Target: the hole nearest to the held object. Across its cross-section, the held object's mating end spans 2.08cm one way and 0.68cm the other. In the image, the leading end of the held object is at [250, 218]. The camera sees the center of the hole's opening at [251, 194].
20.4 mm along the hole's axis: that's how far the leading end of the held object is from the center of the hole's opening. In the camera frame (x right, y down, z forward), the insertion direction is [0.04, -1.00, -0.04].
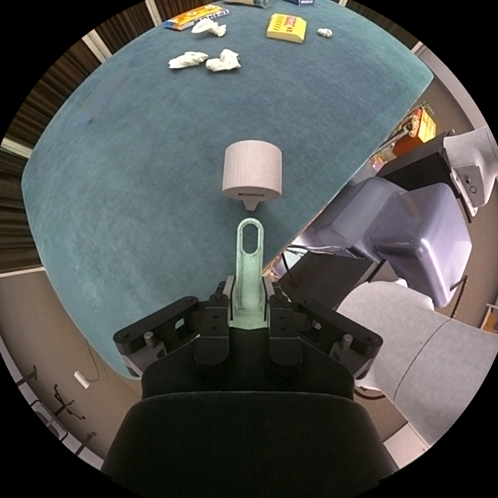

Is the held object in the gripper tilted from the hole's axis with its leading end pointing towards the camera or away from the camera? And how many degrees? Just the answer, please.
towards, 10°
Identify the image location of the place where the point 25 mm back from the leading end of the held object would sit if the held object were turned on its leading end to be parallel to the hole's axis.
[249, 250]
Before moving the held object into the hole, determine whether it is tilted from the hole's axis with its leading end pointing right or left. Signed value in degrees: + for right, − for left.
-1
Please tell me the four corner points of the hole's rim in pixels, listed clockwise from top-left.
[238, 192], [265, 194], [264, 196], [238, 195]
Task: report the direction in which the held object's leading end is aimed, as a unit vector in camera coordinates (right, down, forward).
[0.03, -0.98, -0.22]
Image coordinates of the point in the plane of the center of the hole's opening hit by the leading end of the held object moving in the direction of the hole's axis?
[251, 192]
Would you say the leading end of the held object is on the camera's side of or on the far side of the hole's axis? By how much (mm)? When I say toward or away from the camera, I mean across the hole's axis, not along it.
Unclear from this view: somewhere between 14.0 mm to the camera's side and 1.0 mm to the far side. I'd look again from closer, or from another side.
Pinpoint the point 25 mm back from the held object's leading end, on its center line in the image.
[249, 249]
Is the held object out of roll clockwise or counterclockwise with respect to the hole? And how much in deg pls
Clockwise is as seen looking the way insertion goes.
0°
